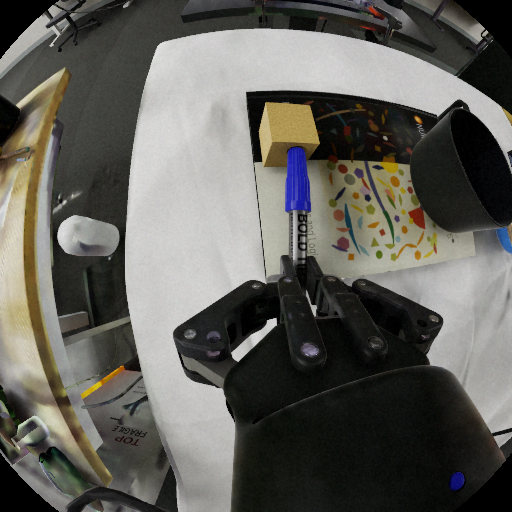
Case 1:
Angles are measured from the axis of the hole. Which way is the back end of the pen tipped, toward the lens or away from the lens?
Away from the lens
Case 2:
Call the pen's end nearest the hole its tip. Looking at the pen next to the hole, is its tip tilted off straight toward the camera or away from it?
Its tip is tilted off toward the camera.
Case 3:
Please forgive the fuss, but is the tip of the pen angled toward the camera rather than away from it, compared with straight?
Yes
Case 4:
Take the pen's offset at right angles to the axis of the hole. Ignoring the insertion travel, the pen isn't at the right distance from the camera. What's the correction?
Move it farther from the camera.
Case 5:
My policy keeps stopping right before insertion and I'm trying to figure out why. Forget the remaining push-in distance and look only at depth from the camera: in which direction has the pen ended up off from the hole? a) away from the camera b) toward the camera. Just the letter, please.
b
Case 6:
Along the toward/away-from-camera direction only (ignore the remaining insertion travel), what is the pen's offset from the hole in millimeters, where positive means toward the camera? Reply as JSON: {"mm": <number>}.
{"mm": 4}
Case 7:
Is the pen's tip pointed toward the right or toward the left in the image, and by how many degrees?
Toward the right, 7°
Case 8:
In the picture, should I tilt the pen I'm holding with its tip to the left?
Yes
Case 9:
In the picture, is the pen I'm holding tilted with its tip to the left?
No
